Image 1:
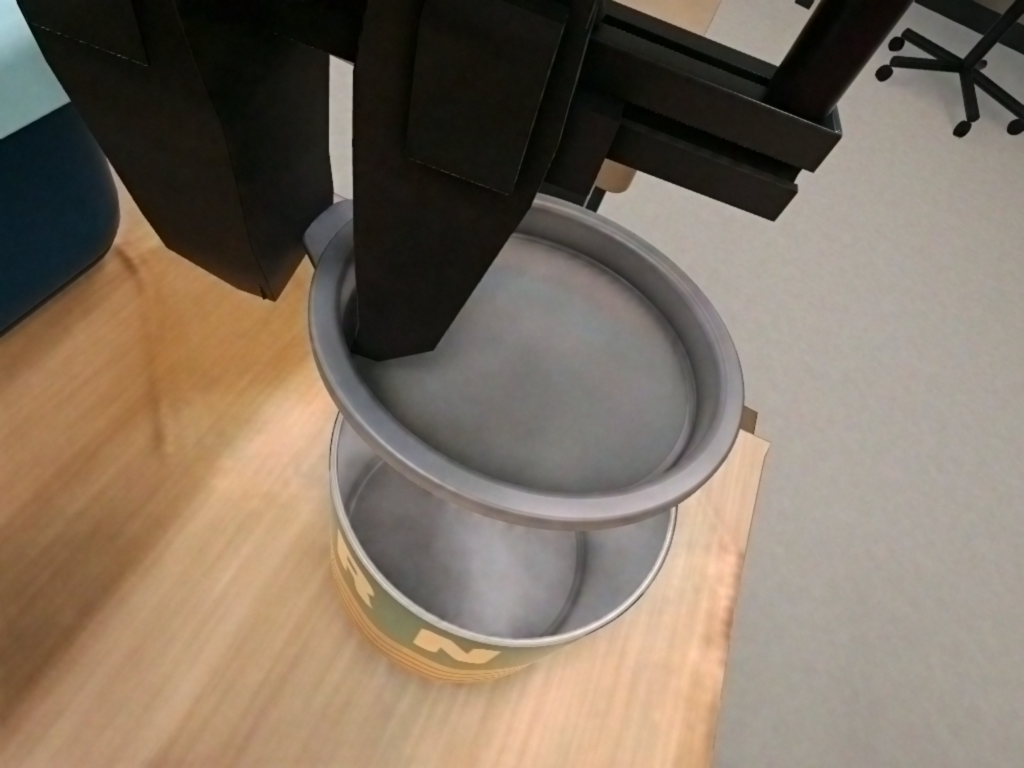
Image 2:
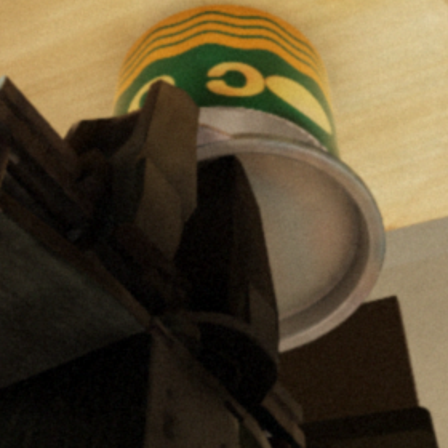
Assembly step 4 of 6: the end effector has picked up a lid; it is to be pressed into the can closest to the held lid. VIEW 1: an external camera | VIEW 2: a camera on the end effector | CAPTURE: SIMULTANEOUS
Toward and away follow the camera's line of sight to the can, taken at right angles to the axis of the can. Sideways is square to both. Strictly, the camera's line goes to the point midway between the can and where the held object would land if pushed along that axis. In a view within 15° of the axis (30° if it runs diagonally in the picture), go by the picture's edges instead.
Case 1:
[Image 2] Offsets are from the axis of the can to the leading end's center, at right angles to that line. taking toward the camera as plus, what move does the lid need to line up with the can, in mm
-8 mm
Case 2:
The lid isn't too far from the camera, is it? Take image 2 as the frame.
No, it isn't.
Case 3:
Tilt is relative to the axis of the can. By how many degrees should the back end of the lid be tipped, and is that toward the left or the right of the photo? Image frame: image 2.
5°, toward the left.
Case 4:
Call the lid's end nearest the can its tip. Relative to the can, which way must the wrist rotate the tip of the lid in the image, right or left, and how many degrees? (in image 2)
Right, 5 degrees
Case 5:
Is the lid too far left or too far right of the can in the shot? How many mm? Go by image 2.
Right, 4 mm
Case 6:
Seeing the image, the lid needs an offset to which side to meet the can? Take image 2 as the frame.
The left
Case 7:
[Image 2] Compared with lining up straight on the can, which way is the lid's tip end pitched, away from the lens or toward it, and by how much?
Away from the lens, 4°
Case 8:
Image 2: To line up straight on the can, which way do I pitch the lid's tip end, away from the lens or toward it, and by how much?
Toward the lens, 4°
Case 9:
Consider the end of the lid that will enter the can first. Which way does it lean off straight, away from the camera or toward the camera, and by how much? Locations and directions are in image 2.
Away from the camera, 4°
